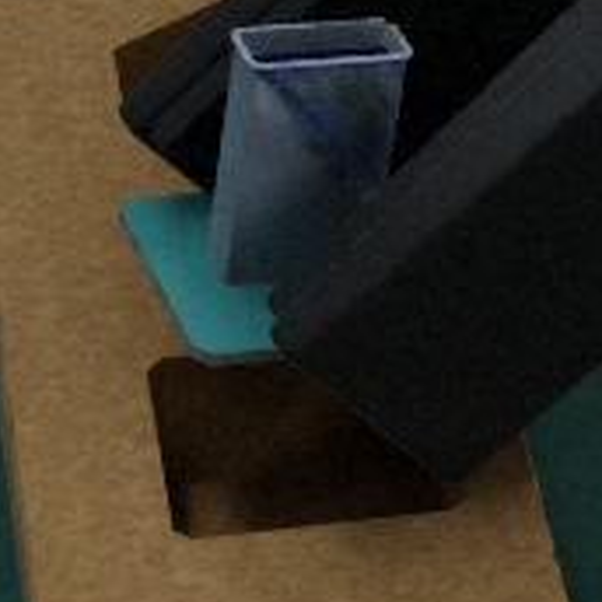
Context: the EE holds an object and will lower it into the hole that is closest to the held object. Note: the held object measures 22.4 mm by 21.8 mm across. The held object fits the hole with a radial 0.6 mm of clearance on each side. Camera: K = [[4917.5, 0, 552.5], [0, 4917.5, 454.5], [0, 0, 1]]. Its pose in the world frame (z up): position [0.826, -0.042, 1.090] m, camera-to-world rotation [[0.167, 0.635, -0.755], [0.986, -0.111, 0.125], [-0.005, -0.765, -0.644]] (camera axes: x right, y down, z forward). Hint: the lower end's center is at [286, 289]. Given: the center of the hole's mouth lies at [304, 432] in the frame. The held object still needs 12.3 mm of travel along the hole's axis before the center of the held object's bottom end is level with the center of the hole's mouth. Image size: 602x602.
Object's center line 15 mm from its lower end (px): [309, 131]
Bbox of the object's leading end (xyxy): [112, 203, 463, 381]
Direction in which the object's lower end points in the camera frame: [-0.15, 0.80, 0.58]
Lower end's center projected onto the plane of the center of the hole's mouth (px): [292, 408]
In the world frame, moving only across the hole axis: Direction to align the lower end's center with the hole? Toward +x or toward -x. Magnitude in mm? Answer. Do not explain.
3.2 mm +x
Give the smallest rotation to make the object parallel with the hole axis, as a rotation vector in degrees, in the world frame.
[10, 3, 0]
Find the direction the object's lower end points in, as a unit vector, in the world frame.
[0.05, -0.17, -0.98]
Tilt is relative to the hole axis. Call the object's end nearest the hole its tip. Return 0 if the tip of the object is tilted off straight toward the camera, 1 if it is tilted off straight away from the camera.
0
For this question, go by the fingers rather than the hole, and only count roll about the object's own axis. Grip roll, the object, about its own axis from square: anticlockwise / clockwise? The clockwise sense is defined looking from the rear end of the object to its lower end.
Clockwise
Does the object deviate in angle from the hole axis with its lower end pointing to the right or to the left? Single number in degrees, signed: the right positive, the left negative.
-9.3
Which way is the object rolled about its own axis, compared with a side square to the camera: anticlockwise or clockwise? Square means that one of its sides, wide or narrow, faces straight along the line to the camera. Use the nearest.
Anticlockwise
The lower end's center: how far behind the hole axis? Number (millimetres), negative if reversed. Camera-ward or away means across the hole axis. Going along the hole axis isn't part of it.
+3.1
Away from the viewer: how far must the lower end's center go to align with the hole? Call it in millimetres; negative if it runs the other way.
-3.1
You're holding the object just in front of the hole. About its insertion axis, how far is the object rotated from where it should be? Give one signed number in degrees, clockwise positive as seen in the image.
-11.3°
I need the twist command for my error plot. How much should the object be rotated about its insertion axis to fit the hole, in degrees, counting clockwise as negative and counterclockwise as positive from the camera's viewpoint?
-11.3°
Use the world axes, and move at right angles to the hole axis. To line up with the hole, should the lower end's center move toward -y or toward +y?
+y
